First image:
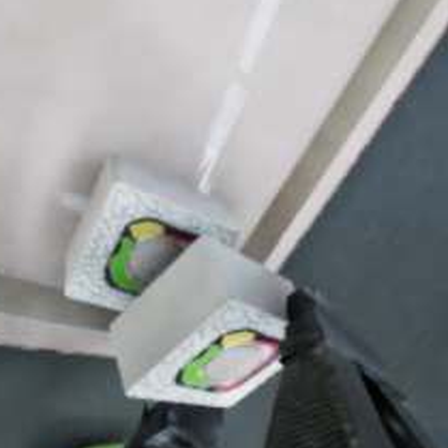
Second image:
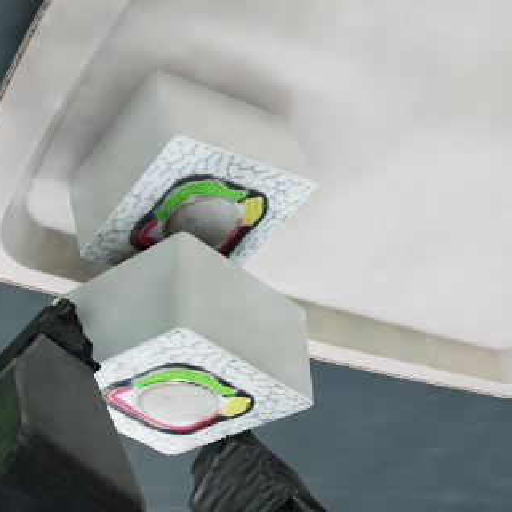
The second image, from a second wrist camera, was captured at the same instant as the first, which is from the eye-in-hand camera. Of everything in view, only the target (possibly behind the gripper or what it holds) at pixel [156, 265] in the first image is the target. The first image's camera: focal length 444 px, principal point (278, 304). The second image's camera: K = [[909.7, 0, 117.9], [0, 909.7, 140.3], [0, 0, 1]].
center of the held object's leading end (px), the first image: (205, 301)
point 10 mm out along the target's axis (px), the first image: (161, 286)
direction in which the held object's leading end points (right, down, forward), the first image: [-0.39, -0.75, 0.53]
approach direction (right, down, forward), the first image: [-0.33, -0.60, 0.73]
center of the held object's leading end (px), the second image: (177, 303)
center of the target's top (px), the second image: (199, 223)
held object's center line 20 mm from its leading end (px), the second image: (176, 394)
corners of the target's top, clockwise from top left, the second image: (176, 134), (323, 186), (218, 296), (76, 260)
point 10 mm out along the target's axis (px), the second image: (211, 260)
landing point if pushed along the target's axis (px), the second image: (165, 262)
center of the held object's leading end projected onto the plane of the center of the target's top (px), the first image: (197, 278)
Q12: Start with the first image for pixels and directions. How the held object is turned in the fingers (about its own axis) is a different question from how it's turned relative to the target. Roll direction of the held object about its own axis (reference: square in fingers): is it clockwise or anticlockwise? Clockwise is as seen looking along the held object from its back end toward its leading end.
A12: clockwise
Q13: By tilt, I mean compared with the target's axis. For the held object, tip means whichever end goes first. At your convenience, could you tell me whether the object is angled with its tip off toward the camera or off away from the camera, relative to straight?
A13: Toward
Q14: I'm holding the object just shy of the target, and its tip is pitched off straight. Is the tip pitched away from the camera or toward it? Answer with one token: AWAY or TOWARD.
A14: TOWARD
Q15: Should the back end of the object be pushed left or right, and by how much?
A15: Left, 3°
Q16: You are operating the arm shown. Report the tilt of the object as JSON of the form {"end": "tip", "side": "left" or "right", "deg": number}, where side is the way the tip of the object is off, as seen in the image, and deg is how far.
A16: {"end": "tip", "side": "left", "deg": 3}
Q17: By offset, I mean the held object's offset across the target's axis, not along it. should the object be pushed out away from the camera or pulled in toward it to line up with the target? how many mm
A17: pulled in toward the camera, 8.0 mm
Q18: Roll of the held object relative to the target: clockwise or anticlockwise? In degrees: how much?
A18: clockwise, 12 degrees
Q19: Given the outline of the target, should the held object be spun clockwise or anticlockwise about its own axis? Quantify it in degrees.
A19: anticlockwise, 12 degrees
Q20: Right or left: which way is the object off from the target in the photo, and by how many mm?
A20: Right, 10.0 mm
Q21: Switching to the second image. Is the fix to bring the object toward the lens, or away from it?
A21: Toward the lens, 9.1 mm.
